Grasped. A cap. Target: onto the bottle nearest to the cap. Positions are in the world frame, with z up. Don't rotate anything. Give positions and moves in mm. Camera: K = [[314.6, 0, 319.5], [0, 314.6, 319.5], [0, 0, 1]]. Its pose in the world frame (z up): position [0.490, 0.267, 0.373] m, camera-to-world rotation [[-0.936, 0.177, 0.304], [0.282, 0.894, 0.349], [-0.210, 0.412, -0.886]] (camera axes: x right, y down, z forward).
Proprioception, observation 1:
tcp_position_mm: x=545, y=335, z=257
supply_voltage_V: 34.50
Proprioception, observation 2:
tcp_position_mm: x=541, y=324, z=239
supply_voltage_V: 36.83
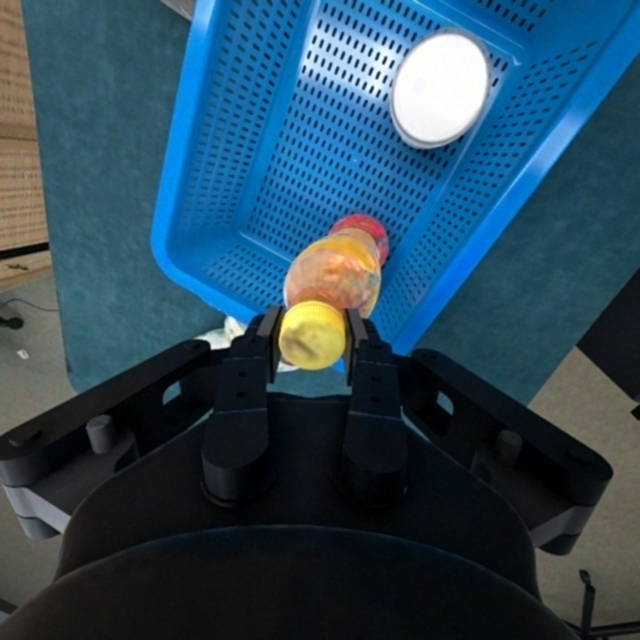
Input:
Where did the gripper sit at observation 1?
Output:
x=545, y=335, z=257

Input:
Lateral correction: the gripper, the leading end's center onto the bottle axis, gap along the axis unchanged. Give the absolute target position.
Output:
x=548, y=328, z=239

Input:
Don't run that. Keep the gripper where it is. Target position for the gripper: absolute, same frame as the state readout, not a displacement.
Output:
x=541, y=324, z=239
